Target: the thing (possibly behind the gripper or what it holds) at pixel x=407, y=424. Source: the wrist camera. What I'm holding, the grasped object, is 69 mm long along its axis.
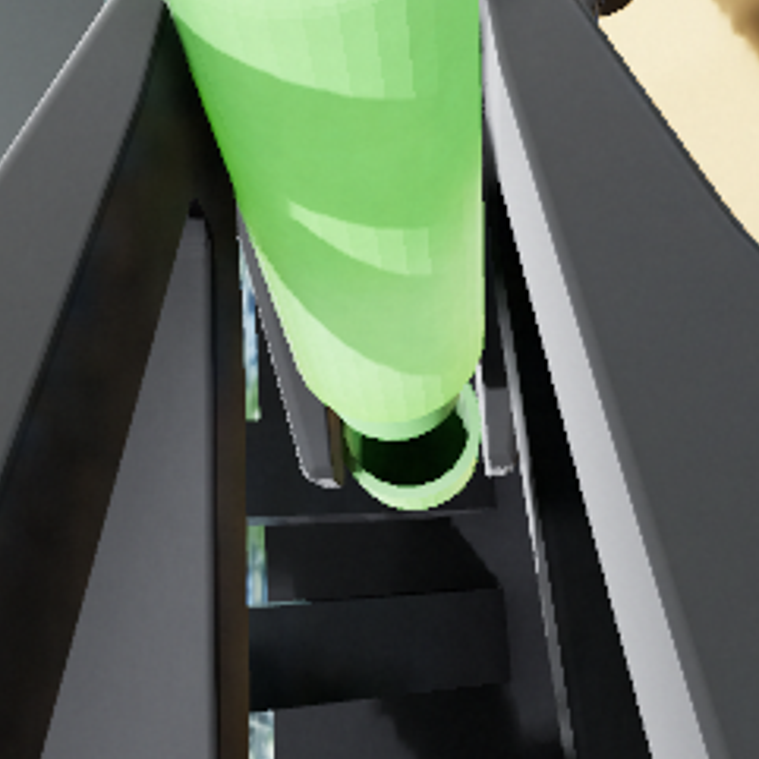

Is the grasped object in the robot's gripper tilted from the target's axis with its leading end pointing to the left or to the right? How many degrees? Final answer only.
1 degree right
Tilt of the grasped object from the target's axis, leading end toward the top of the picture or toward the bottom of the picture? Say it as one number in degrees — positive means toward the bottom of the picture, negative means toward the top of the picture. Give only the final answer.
14
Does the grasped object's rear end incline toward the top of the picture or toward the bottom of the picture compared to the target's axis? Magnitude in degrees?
14 degrees up
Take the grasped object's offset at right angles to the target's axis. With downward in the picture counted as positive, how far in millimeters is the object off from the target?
-1.8 mm
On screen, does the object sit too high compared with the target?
Yes
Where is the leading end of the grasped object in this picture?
(394, 375)
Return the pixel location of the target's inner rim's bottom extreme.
(407, 488)
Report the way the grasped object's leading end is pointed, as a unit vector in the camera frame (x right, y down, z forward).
[0.09, 0.44, 0.89]
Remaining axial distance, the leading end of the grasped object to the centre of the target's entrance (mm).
Can't tell exactly when looking along the axis: about 22 to 38 mm. A side view would help.
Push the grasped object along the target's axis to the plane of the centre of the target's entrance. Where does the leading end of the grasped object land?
(404, 410)
